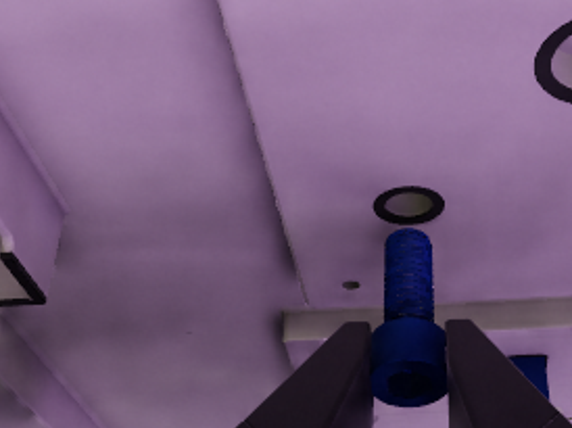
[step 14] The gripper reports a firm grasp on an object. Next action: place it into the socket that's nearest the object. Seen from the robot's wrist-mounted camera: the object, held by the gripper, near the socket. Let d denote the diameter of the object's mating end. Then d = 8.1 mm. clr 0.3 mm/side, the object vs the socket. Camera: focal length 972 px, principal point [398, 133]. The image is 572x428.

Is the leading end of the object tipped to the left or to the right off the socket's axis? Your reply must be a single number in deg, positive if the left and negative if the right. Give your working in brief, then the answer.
Leading end at [408, 244]
20 mm back along its center line: [409, 339]
If it were straight, that would be at [412, 352]
The difference has a component of 3.1 px to the left
At about 6.32 px/mm, that's 3.1 / 6.32 = 0.5 mm
Its tail end leans asin(0.5 / 20) = 1° that way, so its leading end points to the right
Answer: -1
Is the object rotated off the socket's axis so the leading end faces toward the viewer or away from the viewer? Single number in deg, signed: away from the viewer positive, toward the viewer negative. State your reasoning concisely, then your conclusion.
If it were straight, the object would be seen about 60° from end-on
It's seen about 48° from end-on
Its tail end leans 60 - 48 = 12° toward the viewer, so its leading end points away from the viewer
Answer: +12
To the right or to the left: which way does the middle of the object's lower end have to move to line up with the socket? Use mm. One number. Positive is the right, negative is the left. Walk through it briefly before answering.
Leading end at [408, 244], socket at [408, 206]
Gap along the axis ≈ 9.9 mm
Pushed straight in, it lands at [406, 195]
Its miss has a component of 1.8 px to the left
Scale that way ≈ 5.57 px/mm
Offset = 1.8 / 5.57 = 0.3 mm
Answer: +0.3
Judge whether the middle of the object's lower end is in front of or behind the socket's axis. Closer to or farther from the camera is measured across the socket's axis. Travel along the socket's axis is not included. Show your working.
Leading end at [408, 244], socket at [408, 206]
Gap along the axis ≈ 9.9 mm
Pushed straight in, it lands at [406, 195]
Its miss has a component of 10.5 px toward the viewer
Scale that way ≈ 3.02 px/mm
Offset = 10.5 / 3.02 = 3.5 mm
Answer: In front
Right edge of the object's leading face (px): [432, 243]
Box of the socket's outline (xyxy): [384, 192, 433, 218]
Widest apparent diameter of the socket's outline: 49 px
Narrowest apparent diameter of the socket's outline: 26 px
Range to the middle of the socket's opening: 17.7 cm
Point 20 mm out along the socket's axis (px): [412, 306]
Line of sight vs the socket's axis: 58°
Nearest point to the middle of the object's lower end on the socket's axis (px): [410, 254]
